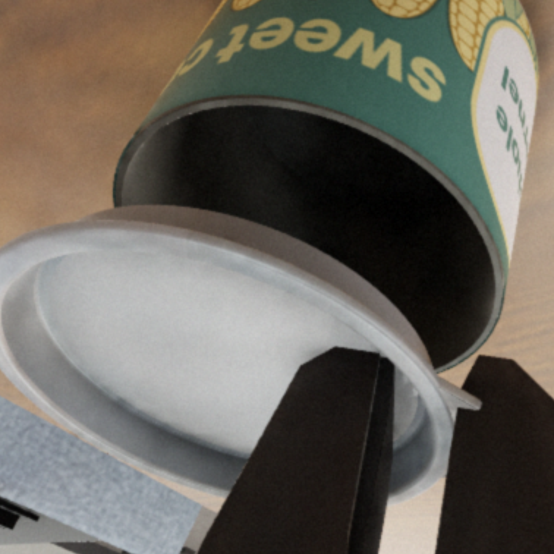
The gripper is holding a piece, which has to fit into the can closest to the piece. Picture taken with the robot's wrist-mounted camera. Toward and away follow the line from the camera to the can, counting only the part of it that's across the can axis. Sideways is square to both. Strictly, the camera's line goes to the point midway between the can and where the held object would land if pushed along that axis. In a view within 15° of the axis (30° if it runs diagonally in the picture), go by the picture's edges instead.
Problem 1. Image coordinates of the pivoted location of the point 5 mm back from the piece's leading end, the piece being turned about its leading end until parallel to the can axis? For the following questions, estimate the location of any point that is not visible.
[228, 390]
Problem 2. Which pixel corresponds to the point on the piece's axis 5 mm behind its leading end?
[229, 390]
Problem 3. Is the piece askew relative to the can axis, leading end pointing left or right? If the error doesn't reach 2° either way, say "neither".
neither
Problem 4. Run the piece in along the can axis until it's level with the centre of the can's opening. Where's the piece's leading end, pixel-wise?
[281, 262]
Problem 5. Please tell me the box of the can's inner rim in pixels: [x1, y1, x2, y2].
[123, 106, 495, 377]
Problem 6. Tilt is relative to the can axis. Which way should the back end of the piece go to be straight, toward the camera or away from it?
Away from the camera, by 3°.
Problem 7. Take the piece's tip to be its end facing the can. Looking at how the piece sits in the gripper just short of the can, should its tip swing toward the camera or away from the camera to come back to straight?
Its tip should swing 3° toward the camera.
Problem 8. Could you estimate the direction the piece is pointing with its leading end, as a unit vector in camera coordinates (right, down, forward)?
[0.19, -0.81, 0.56]
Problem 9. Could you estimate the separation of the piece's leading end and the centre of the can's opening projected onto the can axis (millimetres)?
20.2 mm
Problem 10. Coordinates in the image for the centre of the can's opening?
[308, 273]
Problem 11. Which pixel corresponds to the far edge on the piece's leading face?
[212, 441]
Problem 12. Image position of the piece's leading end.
[240, 362]
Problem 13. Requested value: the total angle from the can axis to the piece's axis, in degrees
3°
